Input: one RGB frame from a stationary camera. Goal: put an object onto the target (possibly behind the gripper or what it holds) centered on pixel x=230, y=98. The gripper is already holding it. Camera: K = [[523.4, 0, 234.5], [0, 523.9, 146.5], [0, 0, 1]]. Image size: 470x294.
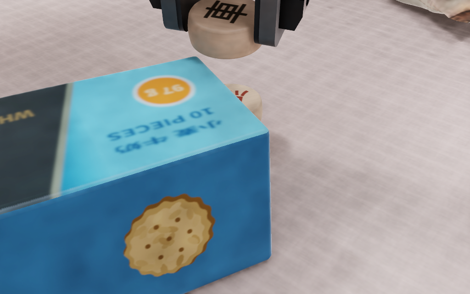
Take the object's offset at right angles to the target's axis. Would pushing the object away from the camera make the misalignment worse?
No

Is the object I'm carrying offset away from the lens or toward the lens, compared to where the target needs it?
It's offset toward the lens.

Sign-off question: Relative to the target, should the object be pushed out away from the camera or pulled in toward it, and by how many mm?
Out away from the camera, 12.8 mm

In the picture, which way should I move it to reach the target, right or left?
right

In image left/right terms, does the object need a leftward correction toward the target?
No

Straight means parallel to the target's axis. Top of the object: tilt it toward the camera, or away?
Away

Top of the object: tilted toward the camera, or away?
Toward

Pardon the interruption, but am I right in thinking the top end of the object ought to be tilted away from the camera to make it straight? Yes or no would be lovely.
Yes
